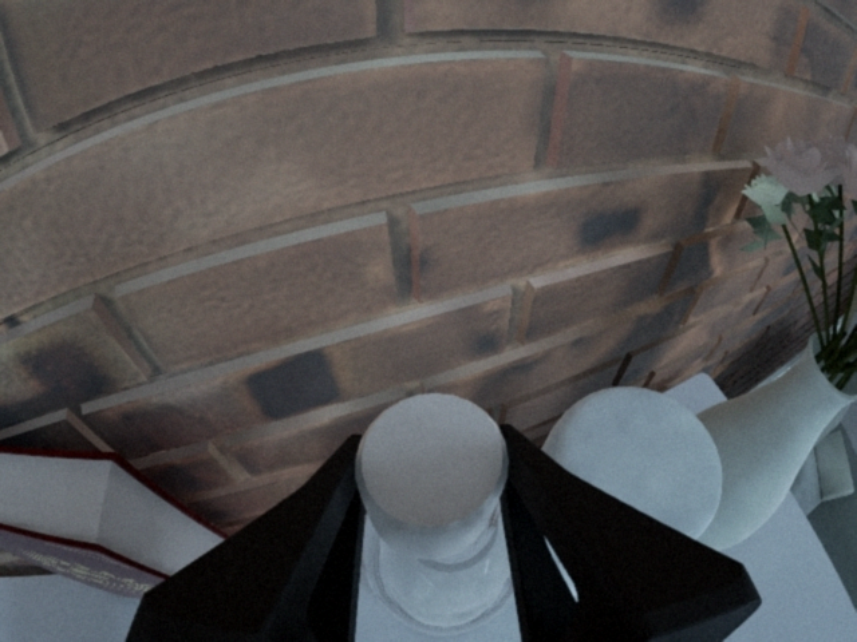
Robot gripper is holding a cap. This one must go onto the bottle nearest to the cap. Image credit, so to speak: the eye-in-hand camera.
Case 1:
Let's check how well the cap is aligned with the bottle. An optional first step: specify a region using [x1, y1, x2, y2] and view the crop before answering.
[310, 400, 540, 630]
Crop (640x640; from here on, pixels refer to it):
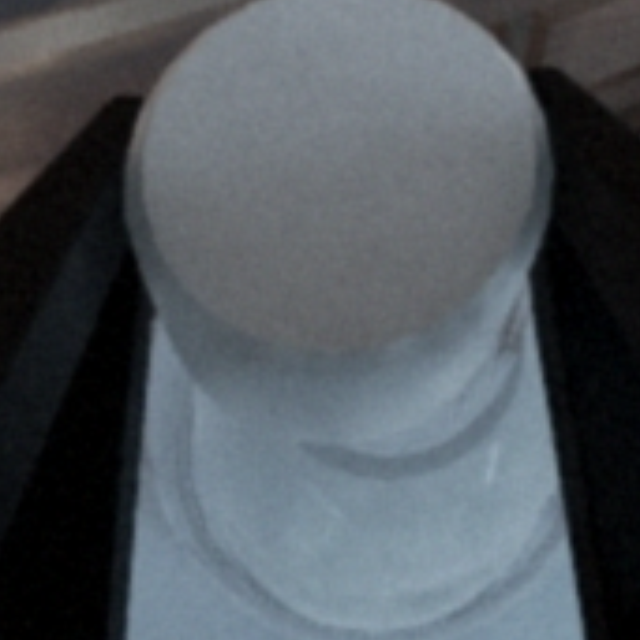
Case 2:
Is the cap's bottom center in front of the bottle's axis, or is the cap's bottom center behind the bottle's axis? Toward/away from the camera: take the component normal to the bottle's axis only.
In front
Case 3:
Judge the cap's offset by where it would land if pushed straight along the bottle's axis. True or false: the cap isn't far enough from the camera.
True
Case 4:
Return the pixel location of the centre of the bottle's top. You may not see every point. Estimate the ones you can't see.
(398, 288)
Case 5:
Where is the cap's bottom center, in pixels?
(336, 269)
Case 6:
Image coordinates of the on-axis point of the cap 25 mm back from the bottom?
(338, 178)
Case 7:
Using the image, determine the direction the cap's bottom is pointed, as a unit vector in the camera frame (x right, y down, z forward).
[0.00, 0.67, 0.74]
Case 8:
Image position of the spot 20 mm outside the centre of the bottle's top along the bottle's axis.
(405, 231)
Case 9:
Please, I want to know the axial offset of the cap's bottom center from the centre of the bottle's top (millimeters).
20.5 mm
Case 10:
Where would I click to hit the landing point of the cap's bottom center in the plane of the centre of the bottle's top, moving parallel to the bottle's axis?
(337, 323)
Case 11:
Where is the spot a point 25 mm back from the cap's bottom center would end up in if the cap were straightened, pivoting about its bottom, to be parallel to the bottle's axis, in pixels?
(333, 175)
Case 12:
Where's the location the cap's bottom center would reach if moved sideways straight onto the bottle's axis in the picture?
(406, 229)
